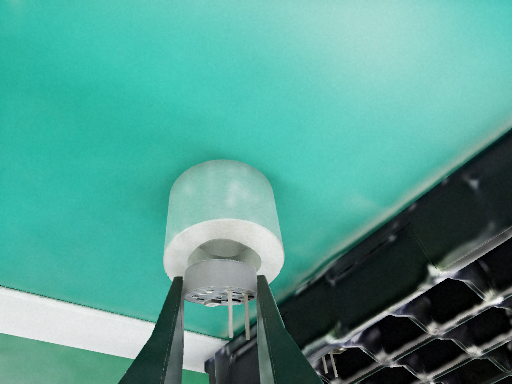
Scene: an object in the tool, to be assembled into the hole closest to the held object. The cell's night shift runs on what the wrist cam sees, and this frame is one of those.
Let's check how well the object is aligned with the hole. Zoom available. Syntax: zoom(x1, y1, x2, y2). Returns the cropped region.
zoom(110, 170, 310, 370)
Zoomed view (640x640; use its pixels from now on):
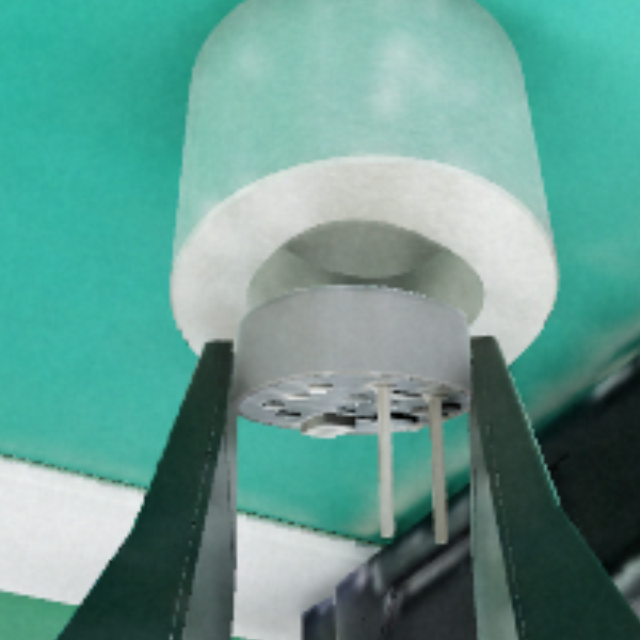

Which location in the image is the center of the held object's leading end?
(354, 318)

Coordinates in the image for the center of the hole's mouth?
(367, 299)

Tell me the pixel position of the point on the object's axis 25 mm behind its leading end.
(358, 540)

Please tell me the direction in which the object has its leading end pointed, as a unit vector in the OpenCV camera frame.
[-0.06, -0.88, 0.48]

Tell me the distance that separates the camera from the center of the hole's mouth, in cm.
16.9 cm

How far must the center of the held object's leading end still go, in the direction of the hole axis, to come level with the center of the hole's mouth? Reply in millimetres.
5 mm

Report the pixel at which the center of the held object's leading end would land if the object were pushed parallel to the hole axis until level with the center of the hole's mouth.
(353, 285)

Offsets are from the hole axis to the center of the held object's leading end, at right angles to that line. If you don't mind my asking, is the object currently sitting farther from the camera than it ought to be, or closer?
closer

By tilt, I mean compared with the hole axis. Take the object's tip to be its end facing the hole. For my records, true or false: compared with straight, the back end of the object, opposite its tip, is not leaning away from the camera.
False

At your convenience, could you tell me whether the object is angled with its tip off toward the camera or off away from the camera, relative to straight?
Toward
